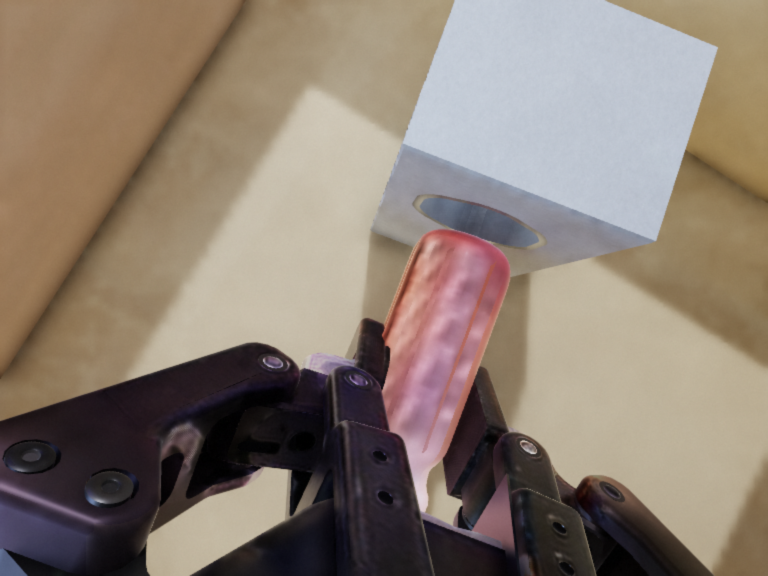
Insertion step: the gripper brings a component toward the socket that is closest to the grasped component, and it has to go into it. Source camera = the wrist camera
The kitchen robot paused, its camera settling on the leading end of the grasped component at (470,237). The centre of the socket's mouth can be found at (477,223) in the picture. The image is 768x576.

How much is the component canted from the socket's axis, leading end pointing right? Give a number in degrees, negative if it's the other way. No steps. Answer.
+1
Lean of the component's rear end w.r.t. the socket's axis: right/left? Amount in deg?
Left, 1°
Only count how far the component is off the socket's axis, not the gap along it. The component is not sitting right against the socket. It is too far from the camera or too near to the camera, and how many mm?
Too far from the camera, by 3.9 mm.
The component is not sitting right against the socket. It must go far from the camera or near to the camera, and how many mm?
Near to the camera, by 3.9 mm.
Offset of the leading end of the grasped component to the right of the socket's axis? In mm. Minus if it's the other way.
-0.4
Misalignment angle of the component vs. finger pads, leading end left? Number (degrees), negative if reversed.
+1
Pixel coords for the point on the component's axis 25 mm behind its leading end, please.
(440,320)
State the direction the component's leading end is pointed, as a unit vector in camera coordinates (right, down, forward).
[0.36, -0.93, 0.07]
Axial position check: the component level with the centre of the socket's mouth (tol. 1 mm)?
No
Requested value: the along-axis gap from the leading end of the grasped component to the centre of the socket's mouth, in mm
3.4 mm
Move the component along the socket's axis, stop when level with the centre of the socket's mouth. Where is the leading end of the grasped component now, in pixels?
(474,226)
